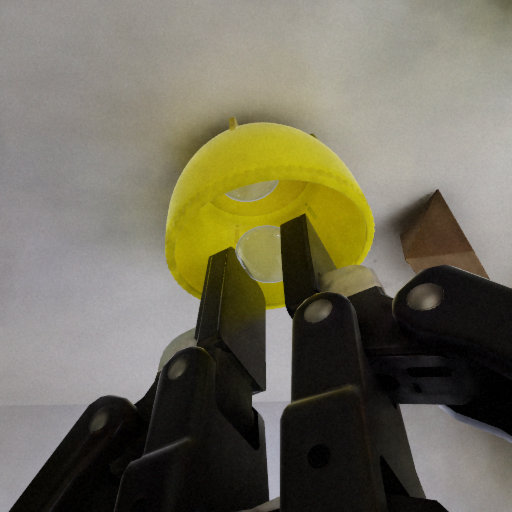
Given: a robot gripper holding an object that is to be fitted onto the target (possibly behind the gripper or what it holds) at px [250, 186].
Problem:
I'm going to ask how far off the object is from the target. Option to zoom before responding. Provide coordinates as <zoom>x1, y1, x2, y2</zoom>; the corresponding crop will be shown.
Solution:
<zoom>180, 130, 370, 320</zoom>
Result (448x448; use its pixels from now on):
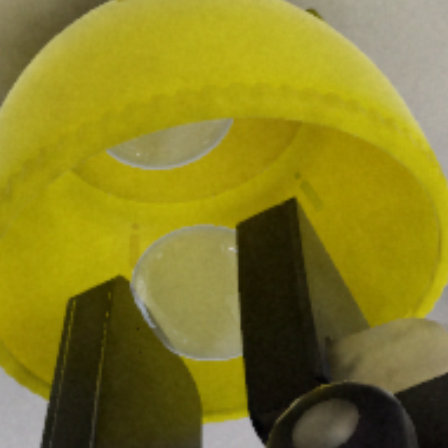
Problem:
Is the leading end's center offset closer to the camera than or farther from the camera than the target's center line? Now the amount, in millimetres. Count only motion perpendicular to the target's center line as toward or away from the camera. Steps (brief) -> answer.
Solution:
Leading end at (206, 282), target at (166, 133)
Gap along the axis ≈ 19.0 mm
Pushed straight on, it lands at (185, 176)
Its miss has a component of 46.3 px farther from the camera
Scale that way ≈ 5.5 px/mm
Offset = 46.3 / 5.5 = 8.4 mm
So: farther, 8.4 mm
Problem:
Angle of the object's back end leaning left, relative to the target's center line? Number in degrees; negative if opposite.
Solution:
3
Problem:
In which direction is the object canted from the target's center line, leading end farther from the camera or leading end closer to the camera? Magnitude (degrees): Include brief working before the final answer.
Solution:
If it were straight, the object would be seen about 50° from end-on
It's seen about 38° from end-on
Its back end leans 50 - 38 = 12° closer to the camera, so its leading end points farther from the camera
So: farther, 12°
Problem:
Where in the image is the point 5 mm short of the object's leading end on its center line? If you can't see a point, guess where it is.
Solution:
(209, 307)
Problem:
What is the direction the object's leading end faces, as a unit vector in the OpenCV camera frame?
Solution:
[-0.05, -0.63, 0.78]
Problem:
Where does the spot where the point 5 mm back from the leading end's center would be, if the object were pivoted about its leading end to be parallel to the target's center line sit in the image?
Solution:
(212, 313)
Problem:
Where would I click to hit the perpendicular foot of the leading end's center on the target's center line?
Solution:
(185, 240)
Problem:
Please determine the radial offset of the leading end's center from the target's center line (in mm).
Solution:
8.6 mm
